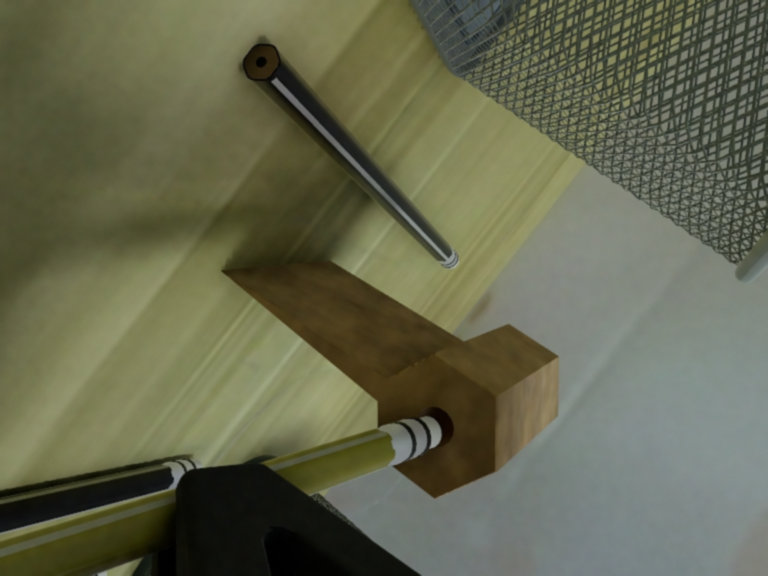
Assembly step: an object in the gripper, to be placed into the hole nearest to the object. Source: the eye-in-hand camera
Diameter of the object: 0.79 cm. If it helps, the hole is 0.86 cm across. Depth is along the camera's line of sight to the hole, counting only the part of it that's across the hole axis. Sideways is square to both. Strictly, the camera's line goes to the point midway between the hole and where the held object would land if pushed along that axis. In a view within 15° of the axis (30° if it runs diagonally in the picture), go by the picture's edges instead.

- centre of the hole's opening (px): (434, 427)
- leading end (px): (430, 431)
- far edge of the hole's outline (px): (418, 436)
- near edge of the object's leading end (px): (440, 424)
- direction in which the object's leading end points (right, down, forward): [0.61, -0.05, 0.79]

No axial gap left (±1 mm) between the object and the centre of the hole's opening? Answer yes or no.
yes
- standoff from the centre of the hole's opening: 0.7 mm
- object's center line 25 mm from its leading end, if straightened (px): (376, 464)
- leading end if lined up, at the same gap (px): (433, 427)
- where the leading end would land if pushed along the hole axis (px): (431, 430)

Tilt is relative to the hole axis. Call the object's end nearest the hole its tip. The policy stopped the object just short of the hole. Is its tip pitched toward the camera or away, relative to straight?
Its tip is pitched toward the camera.

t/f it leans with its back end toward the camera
false

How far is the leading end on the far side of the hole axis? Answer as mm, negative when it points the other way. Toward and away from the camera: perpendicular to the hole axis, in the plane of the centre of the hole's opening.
1.1

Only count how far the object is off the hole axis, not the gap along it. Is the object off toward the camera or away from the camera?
away from the camera

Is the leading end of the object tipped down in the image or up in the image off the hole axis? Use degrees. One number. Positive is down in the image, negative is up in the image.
8

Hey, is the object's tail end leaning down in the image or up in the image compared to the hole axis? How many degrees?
8 degrees up
